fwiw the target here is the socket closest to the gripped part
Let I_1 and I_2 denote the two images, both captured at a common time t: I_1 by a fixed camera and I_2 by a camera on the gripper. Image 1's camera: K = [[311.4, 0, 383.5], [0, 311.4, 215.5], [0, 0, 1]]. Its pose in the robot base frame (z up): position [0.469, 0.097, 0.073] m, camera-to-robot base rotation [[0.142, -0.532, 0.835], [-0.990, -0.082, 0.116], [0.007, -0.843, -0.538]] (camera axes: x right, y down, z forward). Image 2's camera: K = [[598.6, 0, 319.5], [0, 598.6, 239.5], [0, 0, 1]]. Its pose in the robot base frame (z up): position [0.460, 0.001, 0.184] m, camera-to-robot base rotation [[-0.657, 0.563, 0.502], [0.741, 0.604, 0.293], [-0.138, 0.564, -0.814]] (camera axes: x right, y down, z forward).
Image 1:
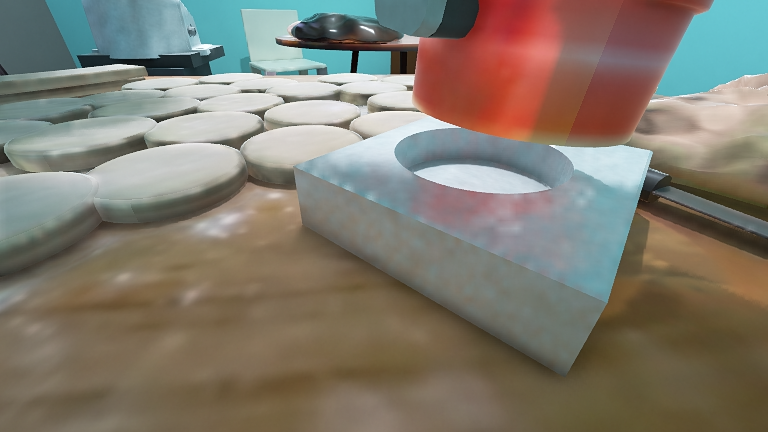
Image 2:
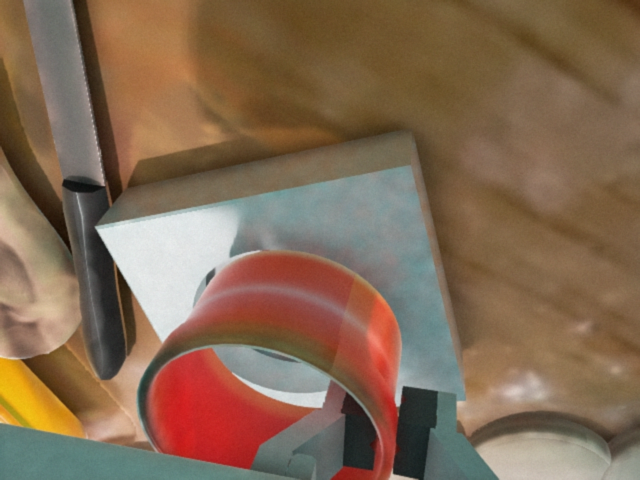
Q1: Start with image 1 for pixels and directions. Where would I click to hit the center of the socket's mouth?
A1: (479, 153)
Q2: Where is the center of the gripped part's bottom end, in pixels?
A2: (512, 112)
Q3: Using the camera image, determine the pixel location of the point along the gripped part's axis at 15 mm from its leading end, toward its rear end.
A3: (527, 60)
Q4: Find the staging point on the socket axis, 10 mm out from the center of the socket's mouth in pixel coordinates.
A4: (483, 128)
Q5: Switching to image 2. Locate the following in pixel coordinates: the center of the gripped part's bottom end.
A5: (298, 336)
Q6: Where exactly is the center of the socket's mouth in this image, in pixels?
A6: (286, 327)
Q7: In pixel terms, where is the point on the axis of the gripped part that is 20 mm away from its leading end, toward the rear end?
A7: (281, 382)
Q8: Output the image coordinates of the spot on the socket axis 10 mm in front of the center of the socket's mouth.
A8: (280, 347)
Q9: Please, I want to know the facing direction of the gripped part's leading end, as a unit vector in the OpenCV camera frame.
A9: [0.21, -0.53, 0.82]
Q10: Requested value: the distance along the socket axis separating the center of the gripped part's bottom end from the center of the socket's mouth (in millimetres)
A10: 21.2
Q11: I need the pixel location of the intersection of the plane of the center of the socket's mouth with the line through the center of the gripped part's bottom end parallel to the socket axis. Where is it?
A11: (308, 294)
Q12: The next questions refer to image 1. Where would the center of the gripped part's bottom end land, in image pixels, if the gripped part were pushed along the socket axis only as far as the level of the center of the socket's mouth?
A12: (498, 172)
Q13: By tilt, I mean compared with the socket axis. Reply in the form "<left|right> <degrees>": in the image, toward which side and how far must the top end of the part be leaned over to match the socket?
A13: left 4
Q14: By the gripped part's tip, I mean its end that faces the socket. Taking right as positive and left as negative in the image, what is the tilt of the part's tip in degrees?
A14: -4°
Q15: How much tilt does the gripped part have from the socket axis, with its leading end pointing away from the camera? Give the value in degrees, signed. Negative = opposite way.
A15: -2
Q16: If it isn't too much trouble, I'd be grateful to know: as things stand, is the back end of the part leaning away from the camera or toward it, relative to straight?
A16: Away
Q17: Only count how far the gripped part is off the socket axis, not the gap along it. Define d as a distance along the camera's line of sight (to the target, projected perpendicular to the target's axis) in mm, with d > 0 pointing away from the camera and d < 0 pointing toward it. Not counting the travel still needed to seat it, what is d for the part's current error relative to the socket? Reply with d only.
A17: -16.8
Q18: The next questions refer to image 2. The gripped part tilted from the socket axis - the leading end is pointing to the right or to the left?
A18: right
